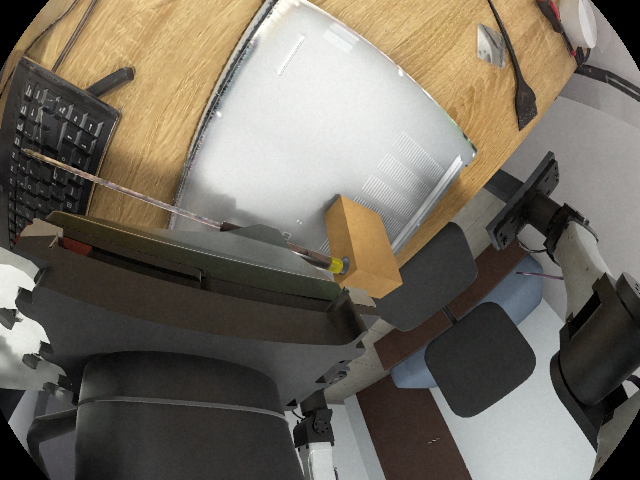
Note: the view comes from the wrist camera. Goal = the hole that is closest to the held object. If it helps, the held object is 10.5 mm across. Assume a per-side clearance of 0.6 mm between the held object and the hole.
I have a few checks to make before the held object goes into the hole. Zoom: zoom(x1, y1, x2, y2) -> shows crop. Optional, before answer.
zoom(270, 220, 370, 320)
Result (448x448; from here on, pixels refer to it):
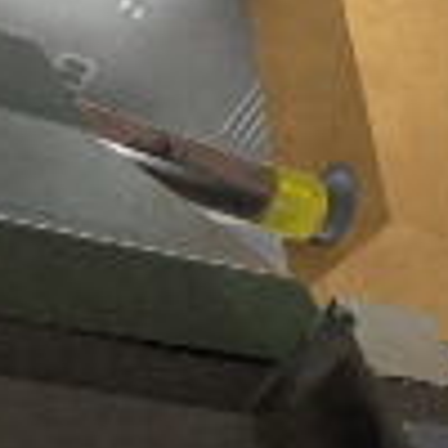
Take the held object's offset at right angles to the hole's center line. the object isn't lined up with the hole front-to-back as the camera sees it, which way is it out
forward, toward the camera
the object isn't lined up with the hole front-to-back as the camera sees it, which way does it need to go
back, away from the camera
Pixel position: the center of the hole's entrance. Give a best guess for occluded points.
(330, 205)
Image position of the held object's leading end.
(312, 211)
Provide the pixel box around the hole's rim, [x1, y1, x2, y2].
[309, 171, 353, 239]
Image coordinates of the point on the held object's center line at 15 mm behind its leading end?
(235, 185)
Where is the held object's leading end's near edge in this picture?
(329, 216)
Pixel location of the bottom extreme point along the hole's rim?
(320, 239)
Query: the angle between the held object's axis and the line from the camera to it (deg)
55.3
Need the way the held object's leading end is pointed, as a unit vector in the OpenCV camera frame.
[0.82, 0.31, 0.47]
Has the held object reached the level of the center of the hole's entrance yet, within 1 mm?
no
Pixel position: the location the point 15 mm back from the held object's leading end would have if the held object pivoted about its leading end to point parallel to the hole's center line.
(234, 186)
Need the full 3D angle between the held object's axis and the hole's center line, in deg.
1.3
